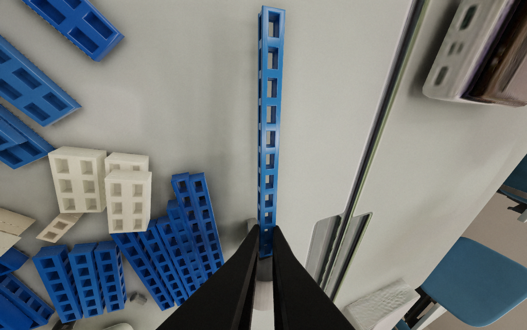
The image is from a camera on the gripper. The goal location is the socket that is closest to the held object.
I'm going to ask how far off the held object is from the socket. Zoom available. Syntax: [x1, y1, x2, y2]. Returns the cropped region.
[220, 190, 320, 290]
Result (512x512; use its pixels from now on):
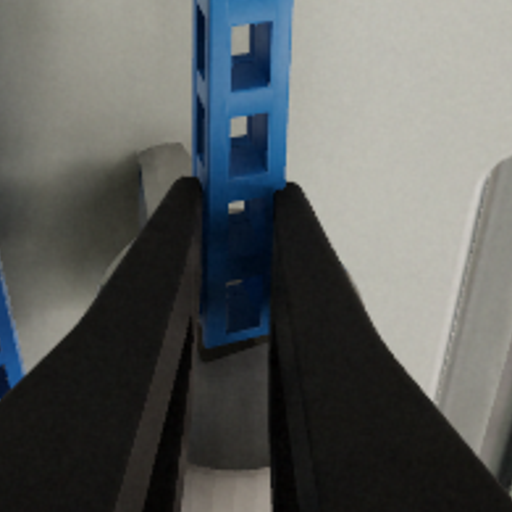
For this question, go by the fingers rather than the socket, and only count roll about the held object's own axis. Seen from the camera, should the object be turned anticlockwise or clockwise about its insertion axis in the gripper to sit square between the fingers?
Clockwise
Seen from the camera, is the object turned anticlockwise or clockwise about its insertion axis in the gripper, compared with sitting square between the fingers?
Anticlockwise
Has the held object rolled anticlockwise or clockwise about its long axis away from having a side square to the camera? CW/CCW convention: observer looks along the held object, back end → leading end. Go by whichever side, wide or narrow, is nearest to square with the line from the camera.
Anticlockwise
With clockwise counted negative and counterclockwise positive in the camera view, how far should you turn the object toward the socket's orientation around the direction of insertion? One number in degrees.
+4°
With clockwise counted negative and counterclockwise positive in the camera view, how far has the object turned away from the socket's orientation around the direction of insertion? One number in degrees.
-4°
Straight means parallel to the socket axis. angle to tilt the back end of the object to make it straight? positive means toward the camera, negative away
+7°
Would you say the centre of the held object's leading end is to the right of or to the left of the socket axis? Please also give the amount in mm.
0.4 mm right
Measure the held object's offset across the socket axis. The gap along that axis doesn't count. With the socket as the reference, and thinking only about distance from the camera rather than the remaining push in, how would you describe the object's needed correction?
Further from the camera
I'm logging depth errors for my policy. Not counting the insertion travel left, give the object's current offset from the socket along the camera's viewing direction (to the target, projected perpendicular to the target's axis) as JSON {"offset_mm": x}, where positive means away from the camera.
{"offset_mm": -2.7}
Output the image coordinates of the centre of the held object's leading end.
(234, 317)
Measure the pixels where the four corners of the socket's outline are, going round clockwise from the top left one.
(180, 301), (256, 278), (282, 337), (202, 364)
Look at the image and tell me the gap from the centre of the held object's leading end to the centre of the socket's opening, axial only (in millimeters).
4.2
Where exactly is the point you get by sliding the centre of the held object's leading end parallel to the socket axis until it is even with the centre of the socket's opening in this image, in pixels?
(232, 338)
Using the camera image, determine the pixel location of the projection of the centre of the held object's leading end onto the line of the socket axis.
(232, 298)
